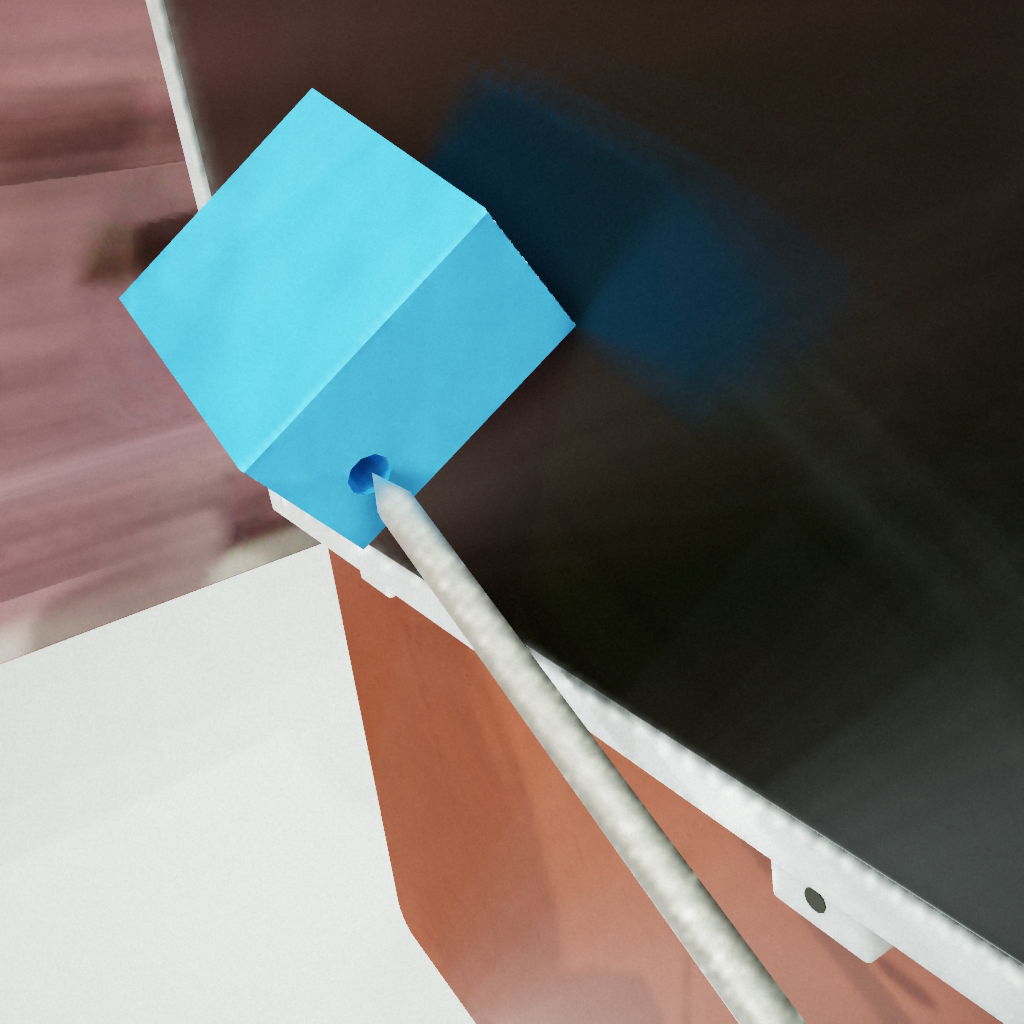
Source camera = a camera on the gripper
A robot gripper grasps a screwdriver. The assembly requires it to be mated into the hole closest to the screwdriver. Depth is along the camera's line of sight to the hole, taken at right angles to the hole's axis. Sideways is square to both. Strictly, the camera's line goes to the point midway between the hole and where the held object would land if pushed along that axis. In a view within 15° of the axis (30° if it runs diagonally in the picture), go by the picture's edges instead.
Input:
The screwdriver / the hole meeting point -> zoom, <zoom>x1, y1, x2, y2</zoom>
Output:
<zoom>290, 410, 530, 650</zoom>
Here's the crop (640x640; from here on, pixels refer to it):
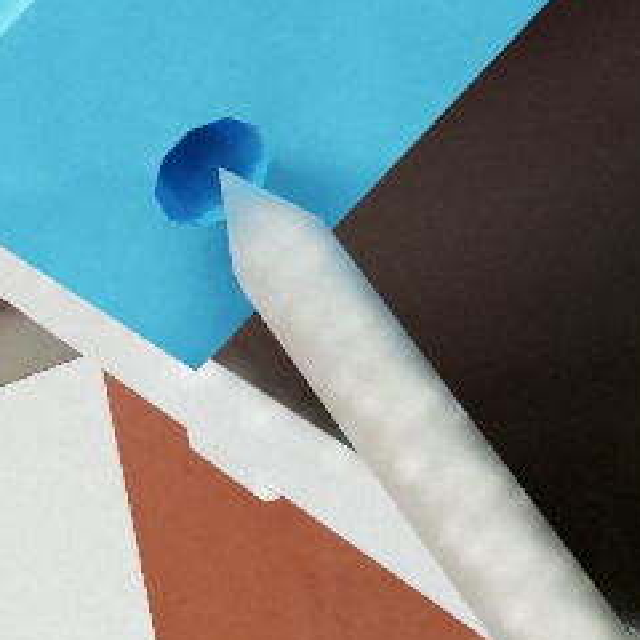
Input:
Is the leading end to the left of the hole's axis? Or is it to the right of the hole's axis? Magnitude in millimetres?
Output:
0.4 mm right
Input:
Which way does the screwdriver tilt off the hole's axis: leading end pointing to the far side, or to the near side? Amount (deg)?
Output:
9 degrees to the near side
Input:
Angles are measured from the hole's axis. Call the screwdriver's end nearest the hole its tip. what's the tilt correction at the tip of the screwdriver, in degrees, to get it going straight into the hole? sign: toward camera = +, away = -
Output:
-9°
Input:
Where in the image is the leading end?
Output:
[218, 166]
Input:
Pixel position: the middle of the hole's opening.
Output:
[213, 173]
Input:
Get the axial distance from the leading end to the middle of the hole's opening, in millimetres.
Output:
0.0
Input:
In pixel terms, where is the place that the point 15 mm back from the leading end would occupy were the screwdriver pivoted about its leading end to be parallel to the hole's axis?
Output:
[379, 355]
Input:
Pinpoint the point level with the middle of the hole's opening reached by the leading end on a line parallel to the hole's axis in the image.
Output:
[217, 166]
